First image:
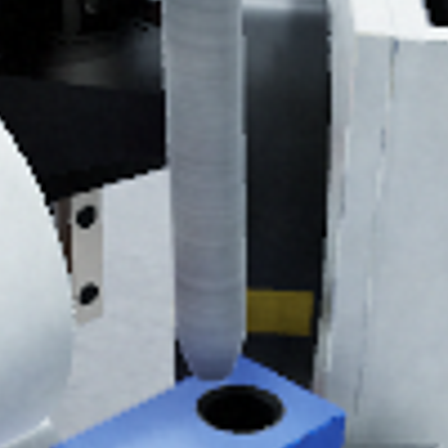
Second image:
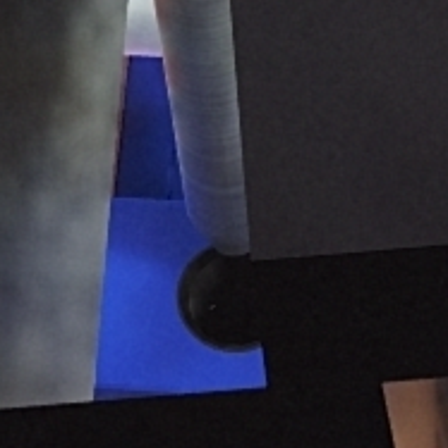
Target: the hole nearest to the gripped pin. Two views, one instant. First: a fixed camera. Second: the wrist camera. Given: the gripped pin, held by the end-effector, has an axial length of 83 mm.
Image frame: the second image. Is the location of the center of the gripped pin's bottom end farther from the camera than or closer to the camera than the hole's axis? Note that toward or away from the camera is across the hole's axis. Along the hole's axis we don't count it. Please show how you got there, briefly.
The second image: bottom at (234, 233), hole at (236, 295)
The first image: bottom at (212, 374), hole at (241, 409)
Let g be the gap along the axis, d the offset away from the second image's camera, and s the offset to the right in the second image
s ≈ 0.5 mm
In the second image it looks 4.7 mm out along the axis: 0.4 g + 0.91 d = 4.7
In the first image it looks 3.6 mm out along the axis: 0.82 g + 0.3 d + 0.49 s = 3.6
Solving: g = 2.6 mm, d = 4.0 mm
Answer: Farther
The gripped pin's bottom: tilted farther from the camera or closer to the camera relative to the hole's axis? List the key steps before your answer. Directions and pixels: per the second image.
If it were straight, the gripped pin would be seen about 25° from end-on
It's seen about 29° from end-on
Its top leans 29 - 25 = 4° farther from the camera, so its bottom points closer to the camera
Answer: Closer
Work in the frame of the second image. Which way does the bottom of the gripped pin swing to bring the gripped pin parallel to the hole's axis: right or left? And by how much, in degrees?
0°
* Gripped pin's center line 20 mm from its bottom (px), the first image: (207, 203)
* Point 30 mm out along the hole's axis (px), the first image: (254, 152)
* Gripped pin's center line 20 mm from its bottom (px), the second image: (217, 97)
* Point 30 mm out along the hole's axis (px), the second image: (213, 111)
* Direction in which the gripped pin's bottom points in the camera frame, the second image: [0.09, 0.67, 0.74]
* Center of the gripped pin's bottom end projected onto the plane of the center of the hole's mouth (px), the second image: (236, 248)
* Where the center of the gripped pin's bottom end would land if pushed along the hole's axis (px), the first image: (211, 394)
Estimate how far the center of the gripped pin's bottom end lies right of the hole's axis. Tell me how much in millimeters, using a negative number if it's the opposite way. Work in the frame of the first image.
-3.1
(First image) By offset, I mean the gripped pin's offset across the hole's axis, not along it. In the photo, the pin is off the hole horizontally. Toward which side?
The left side
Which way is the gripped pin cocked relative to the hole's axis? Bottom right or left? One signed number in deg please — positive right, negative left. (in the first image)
3
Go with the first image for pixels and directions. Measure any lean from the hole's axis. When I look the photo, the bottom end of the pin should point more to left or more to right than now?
left
